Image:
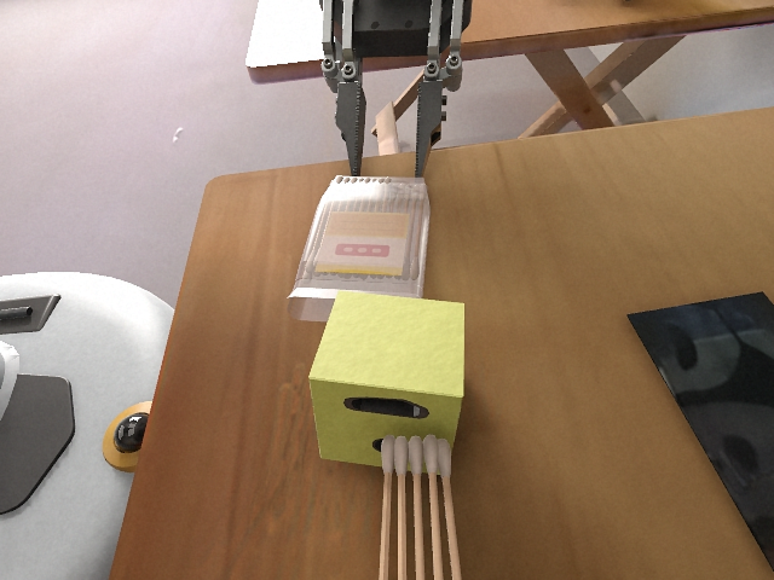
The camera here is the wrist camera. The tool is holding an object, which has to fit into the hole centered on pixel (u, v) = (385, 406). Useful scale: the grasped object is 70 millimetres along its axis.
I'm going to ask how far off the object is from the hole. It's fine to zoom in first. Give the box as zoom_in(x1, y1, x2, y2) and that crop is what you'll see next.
zoom_in(290, 290, 580, 580)
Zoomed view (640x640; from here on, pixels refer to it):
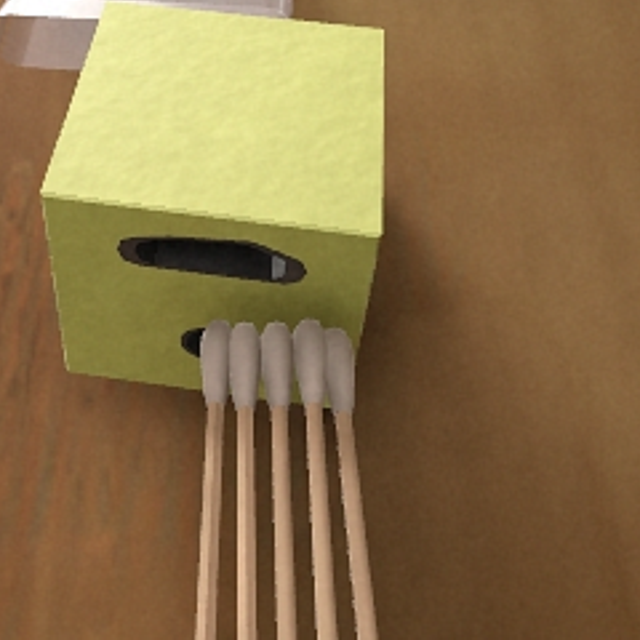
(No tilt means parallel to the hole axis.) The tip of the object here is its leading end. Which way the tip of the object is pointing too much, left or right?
It points too much to the left.
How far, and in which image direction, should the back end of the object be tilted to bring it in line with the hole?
5° to the left
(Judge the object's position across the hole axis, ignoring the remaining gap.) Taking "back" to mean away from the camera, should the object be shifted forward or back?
forward
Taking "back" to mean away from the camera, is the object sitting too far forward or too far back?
too far back
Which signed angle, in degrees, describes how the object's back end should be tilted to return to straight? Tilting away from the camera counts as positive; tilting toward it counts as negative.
+10°
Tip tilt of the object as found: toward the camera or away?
As found, the tip is tilted 10° away from the camera.
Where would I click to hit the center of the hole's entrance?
[211, 256]
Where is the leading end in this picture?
[275, 322]
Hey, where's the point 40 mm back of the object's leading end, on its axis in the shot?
[284, 628]
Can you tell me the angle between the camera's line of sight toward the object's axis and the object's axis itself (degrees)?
48°
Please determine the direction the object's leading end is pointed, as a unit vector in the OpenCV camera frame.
[0.03, -0.50, 0.86]
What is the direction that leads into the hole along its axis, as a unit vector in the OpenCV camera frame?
[0.14, -0.63, 0.76]
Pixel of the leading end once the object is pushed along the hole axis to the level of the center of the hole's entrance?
[277, 303]
